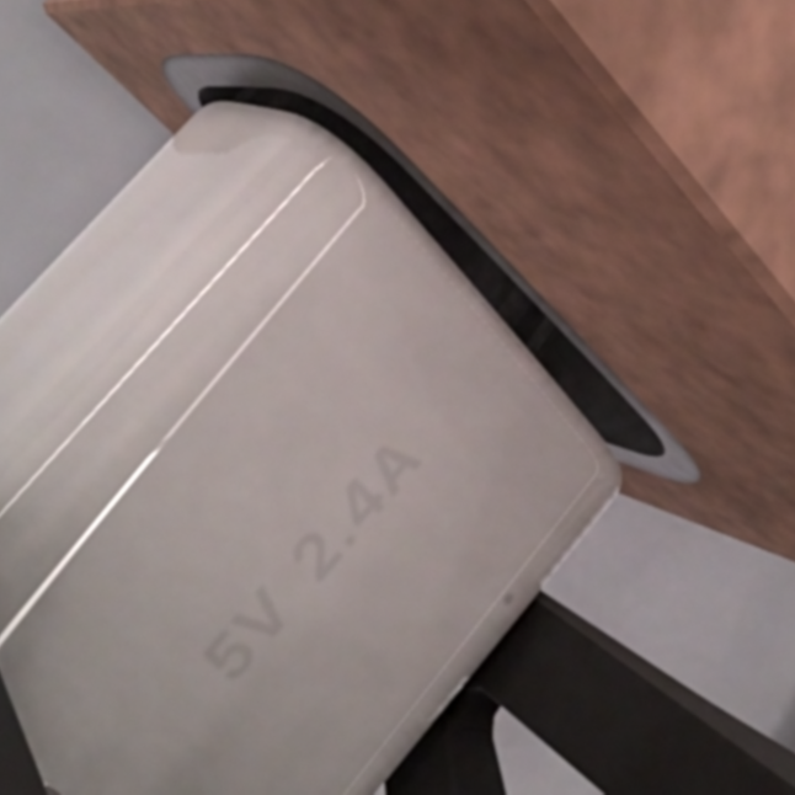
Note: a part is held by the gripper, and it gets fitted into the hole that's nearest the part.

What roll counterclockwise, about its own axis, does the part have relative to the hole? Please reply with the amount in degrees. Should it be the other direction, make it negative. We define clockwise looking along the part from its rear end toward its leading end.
-1
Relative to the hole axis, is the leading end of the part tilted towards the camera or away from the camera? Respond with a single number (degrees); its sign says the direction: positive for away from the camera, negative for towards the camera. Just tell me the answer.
-1
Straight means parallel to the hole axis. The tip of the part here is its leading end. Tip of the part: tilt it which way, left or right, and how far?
4° to the left
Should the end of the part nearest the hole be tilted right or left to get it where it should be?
left
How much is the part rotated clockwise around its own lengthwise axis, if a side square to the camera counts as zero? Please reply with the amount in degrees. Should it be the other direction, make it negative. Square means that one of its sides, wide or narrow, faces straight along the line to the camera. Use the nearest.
+30
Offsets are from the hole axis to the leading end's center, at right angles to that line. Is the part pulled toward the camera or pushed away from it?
pulled
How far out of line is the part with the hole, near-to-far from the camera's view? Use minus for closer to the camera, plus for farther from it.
-2.9 mm
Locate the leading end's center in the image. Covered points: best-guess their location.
(425, 290)
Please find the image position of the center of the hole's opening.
(432, 278)
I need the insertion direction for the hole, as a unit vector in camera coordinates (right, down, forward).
[0.59, -0.78, 0.21]
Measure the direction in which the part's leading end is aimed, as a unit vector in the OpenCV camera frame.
[0.65, -0.74, 0.20]
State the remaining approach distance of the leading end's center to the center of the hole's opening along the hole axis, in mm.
2.0 mm
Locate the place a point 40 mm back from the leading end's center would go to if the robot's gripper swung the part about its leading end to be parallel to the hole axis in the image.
(145, 665)
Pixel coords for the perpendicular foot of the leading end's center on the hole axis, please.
(419, 296)
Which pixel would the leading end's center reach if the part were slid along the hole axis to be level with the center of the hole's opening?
(439, 273)
